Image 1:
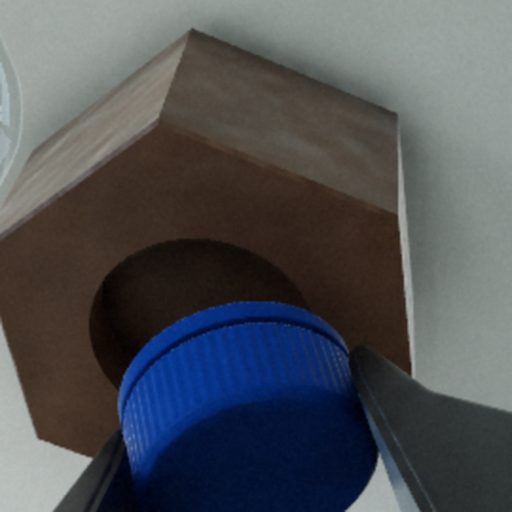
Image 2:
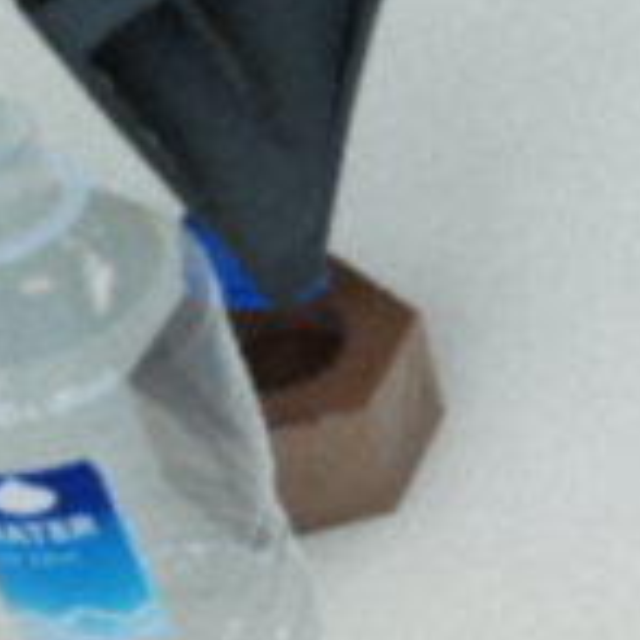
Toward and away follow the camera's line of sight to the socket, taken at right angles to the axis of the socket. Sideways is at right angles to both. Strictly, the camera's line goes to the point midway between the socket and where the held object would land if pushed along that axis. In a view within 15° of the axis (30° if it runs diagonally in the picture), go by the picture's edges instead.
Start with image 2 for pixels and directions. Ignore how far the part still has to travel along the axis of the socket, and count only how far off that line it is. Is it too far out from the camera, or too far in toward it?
Too far out from the camera, 6 mm.
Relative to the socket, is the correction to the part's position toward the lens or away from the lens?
Toward the lens
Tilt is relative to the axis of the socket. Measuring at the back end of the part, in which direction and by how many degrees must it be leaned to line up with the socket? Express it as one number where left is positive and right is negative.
+12.2°
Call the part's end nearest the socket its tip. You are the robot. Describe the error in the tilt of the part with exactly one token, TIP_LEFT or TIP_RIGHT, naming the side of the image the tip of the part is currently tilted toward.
TIP_LEFT
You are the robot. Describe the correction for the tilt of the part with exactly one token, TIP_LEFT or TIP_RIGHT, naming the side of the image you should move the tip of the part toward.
TIP_RIGHT
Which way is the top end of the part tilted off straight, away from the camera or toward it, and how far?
Away from the camera, 15.0 degrees
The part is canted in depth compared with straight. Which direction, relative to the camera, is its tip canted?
Toward the camera
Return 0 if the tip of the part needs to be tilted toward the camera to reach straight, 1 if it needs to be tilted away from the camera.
1
